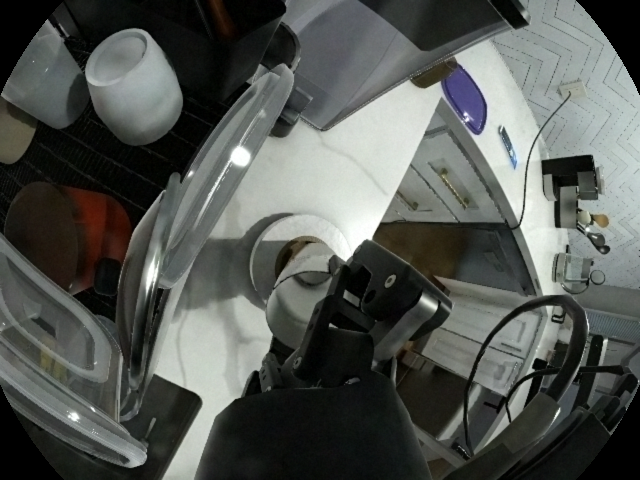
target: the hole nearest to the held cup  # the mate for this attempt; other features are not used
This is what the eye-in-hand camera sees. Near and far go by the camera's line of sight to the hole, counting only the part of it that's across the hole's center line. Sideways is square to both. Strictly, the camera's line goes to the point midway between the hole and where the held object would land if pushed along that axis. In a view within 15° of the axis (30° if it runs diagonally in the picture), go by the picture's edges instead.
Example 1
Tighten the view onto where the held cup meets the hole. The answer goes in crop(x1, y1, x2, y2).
crop(230, 180, 400, 350)
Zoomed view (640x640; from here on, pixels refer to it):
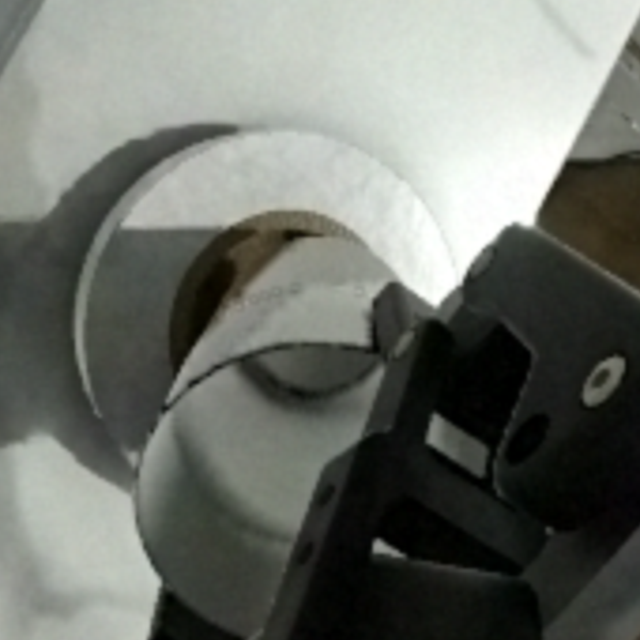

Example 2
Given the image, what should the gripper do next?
Tilt the held cup's tail end 20 deg toward the top of the picture and 15 deg away from the viewer, pivoting on its leading end. Shift the held cup 5.8 mm toward the bottom of the picture and 2.1 mm toward the viewer. Then guide it straight in.
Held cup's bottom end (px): [317, 324]
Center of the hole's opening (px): [287, 333]
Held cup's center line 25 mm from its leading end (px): [318, 359]
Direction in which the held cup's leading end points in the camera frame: [-0.03, -0.26, 0.96]

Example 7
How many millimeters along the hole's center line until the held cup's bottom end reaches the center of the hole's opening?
Hard to tell at this size: probably 0 to 26 mm. A closer look would help.
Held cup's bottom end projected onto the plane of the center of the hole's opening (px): [301, 317]
